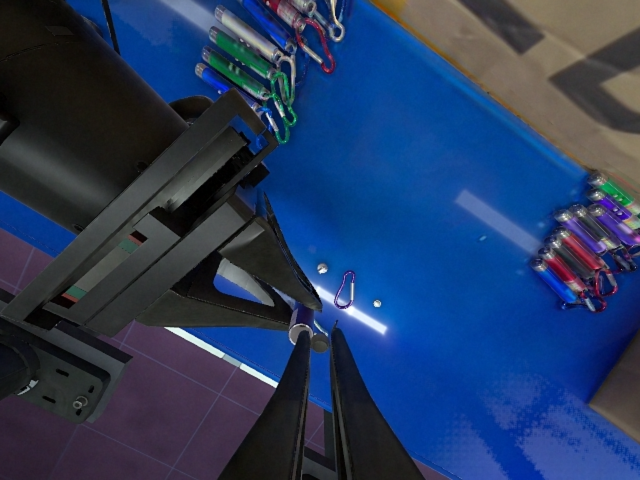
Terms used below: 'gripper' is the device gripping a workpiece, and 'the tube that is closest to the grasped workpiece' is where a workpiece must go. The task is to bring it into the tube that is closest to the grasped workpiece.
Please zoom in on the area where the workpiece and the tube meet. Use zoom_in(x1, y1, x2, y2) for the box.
zoom_in(260, 280, 360, 380)
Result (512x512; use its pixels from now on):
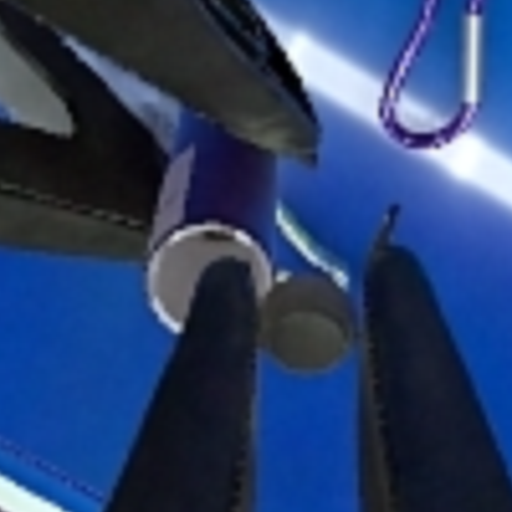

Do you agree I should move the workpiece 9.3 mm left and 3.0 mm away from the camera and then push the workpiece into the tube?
Not yet. Tilt the workpiece's tail end 9° toward the camera, pivoting on its leading end. Then make that move, and guide it straight in.

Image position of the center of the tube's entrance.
(209, 281)

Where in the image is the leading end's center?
(307, 311)

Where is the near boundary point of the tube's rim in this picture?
(212, 230)

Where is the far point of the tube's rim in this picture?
(207, 332)

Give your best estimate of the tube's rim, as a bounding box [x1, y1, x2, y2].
[154, 230, 264, 332]

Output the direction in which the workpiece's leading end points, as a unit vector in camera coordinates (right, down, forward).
[0.01, -0.31, 0.95]

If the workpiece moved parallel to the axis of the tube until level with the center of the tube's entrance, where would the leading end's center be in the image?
(307, 259)
